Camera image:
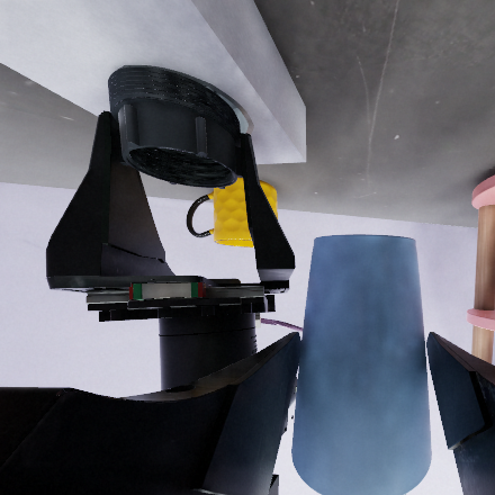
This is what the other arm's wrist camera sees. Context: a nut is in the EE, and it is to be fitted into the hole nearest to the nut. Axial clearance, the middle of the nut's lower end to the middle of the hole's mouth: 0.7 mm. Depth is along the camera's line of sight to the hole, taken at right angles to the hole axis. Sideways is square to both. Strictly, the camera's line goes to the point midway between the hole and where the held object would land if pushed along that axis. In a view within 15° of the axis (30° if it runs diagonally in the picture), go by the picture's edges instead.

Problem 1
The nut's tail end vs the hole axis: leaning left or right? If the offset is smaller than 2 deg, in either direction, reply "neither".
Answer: neither
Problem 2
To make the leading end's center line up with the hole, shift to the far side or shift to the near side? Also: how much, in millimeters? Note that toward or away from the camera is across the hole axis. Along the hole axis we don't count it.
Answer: 3.4 mm to the far side
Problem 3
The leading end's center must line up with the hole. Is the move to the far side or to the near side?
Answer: Far side
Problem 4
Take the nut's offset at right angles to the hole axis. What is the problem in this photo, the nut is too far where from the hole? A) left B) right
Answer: A
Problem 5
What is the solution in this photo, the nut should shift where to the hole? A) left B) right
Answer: B
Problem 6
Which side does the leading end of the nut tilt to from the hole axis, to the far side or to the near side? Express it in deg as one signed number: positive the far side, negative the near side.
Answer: 1
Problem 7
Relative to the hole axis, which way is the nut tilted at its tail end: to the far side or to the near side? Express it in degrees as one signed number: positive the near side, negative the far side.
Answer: 1
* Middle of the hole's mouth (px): [190, 113]
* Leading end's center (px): [181, 108]
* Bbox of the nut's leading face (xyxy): [107, 64, 238, 138]
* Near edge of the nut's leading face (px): [178, 72]
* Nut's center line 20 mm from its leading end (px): [183, 147]
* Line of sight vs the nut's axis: 61 deg
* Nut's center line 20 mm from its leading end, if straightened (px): [183, 147]
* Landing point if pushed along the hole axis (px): [181, 107]
